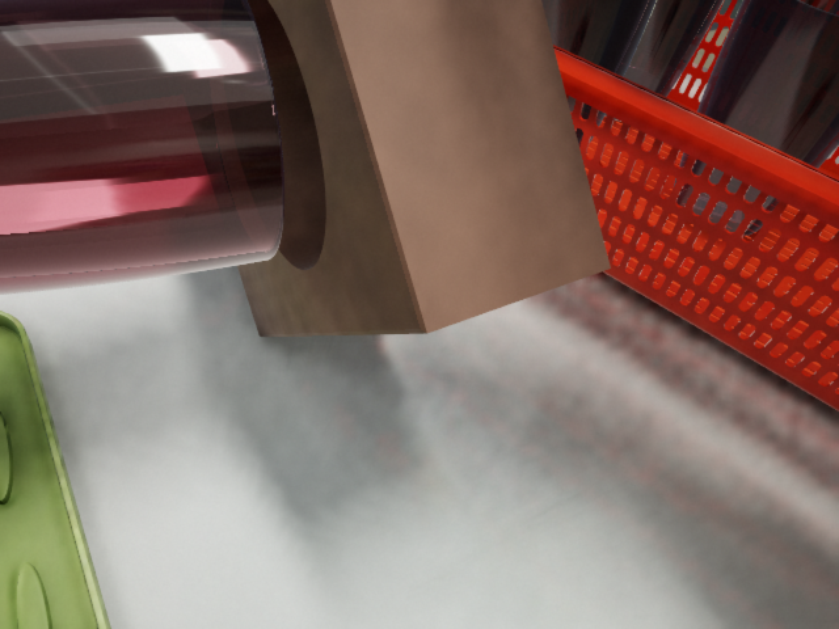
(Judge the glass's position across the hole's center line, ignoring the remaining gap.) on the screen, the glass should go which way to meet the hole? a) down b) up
a

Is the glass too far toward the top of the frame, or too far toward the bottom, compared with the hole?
Too far toward the top

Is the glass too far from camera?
Yes

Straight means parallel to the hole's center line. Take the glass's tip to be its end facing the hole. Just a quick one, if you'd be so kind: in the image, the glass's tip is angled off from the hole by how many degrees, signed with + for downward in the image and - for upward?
+5°
